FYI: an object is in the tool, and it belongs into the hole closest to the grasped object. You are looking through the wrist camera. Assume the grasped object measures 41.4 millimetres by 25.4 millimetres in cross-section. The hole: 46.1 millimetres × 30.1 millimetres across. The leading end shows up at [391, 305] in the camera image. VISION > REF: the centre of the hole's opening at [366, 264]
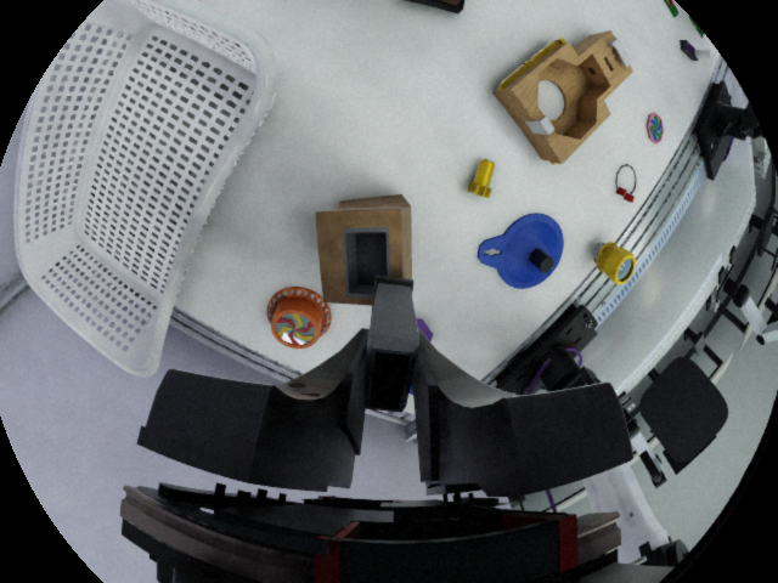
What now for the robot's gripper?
Swing the object's tail end 11.6° left, pivoting on its leading end. Twist it 8.5° counterclockwise, as seen from its tail end. Move the object 0.0206 m left and 0.0258 m up in the image. Then slide it straight in.

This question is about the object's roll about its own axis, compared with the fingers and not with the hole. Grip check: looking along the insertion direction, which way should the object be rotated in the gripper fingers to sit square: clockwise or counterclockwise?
Counterclockwise

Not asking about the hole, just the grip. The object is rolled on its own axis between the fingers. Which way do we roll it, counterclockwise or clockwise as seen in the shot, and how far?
Counterclockwise, 6.8°
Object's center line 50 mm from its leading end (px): [389, 340]
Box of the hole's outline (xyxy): [345, 232, 387, 295]
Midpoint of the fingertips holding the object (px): [390, 326]
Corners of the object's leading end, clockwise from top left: [376, 275], [413, 279], [404, 334], [369, 329]
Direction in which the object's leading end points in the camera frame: [0.02, -0.32, 0.95]
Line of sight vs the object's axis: 21.5°
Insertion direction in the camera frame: [0.22, -0.33, 0.92]
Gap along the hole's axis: 0.0117 m
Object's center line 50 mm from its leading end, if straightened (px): [371, 340]
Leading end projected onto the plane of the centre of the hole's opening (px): [394, 299]
